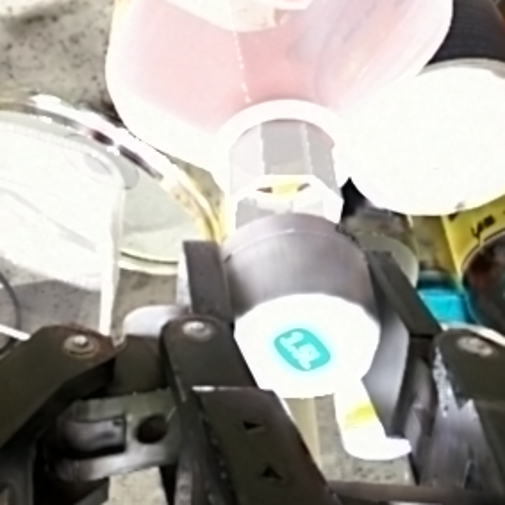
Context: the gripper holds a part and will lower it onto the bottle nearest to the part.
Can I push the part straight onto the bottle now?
No. Swing the part's rear end 3° left and 5° farther from the camera, pivoting on its leading end. Move the part 1.8 mm closer to the camera. Then push it straight on.
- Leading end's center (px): (287, 269)
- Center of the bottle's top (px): (282, 216)
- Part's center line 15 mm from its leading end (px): (297, 322)
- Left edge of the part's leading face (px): (212, 278)
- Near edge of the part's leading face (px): (281, 211)
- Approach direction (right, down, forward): [0.10, -0.71, 0.69]
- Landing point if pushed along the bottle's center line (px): (282, 222)
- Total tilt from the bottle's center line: 6°
